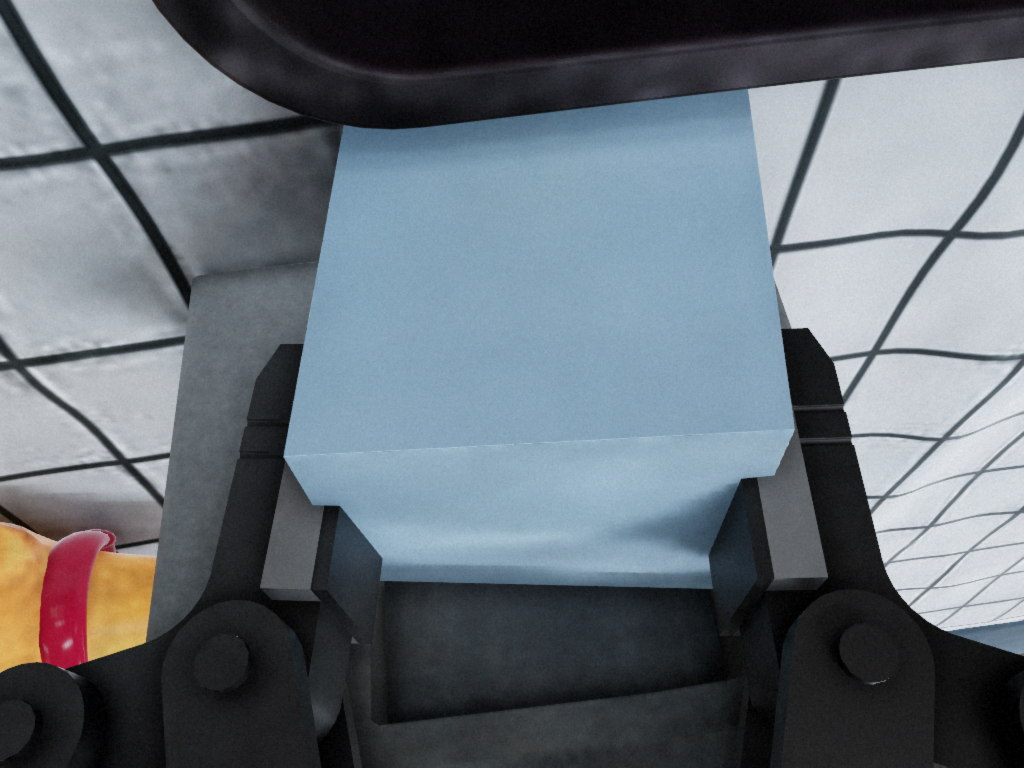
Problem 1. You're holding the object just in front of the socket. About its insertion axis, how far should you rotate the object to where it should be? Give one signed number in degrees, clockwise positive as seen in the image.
-8°

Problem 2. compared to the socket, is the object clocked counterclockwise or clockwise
clockwise

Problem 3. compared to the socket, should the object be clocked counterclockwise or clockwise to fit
counterclockwise

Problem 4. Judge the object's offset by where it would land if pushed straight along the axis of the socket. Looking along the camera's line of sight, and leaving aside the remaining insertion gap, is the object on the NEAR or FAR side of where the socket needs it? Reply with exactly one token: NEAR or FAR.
FAR

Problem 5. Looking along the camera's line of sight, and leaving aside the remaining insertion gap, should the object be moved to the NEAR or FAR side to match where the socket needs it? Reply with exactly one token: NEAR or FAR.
NEAR

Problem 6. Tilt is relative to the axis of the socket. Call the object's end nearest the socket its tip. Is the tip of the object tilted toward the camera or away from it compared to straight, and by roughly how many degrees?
Away from the camera, 4°

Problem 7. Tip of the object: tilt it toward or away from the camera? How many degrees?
Toward, 4°
